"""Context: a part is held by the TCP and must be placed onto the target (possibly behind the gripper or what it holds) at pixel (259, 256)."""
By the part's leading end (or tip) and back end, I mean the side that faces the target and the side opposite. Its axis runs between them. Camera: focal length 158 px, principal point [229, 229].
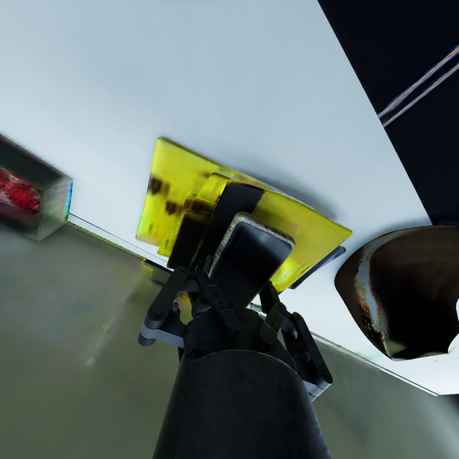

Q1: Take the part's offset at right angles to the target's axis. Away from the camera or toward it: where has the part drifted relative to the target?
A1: Toward it
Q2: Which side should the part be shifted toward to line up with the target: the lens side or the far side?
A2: the far side
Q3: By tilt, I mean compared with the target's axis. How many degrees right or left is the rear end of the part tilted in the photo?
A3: 3° left.
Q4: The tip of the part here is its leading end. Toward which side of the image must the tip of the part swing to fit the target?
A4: Left
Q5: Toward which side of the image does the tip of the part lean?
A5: Right
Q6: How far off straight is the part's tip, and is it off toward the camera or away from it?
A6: 10°, away from the camera
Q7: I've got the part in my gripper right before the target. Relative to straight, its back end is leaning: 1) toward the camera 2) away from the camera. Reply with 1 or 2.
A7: 1
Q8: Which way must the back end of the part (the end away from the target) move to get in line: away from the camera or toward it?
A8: Away from the camera
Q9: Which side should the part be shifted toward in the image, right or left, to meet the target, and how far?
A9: Right, 32.3 mm
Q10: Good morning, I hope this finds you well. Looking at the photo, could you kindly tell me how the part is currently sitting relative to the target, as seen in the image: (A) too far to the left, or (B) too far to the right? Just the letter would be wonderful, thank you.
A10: A
